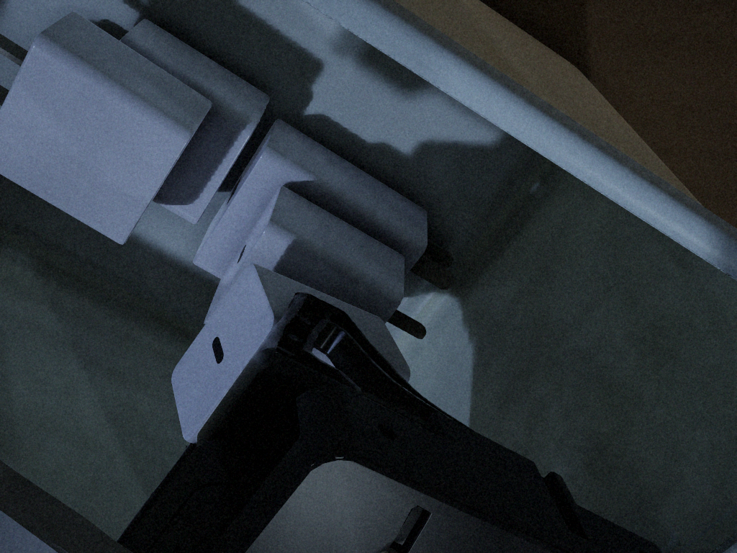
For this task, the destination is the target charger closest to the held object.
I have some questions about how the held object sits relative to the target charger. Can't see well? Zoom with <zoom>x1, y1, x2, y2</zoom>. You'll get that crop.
<zoom>100, 170, 460, 530</zoom>
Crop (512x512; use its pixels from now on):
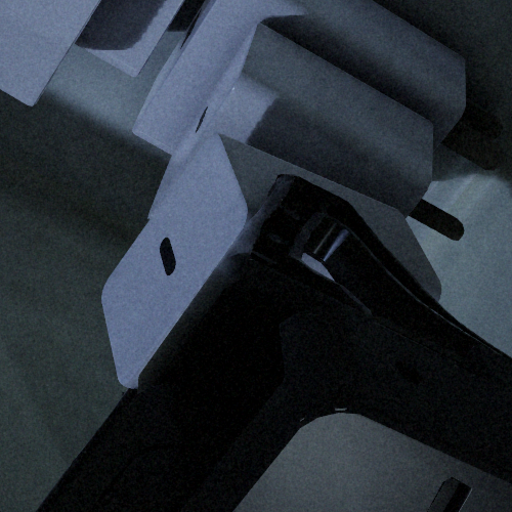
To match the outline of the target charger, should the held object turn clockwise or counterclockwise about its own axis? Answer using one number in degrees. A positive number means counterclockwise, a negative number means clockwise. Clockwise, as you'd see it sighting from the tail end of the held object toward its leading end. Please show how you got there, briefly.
Across its leading end, its midline runs from (197,318) to (310,168)
Matched to the target charger, that would run from (204,320) to (302,165)
So it's rolled about 5° clockwise
=> 5
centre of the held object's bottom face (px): (252,245)
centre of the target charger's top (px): (285,206)
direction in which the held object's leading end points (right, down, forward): [-0.32, -0.56, 0.76]
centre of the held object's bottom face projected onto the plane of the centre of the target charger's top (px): (262,203)
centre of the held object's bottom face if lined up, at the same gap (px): (276,249)
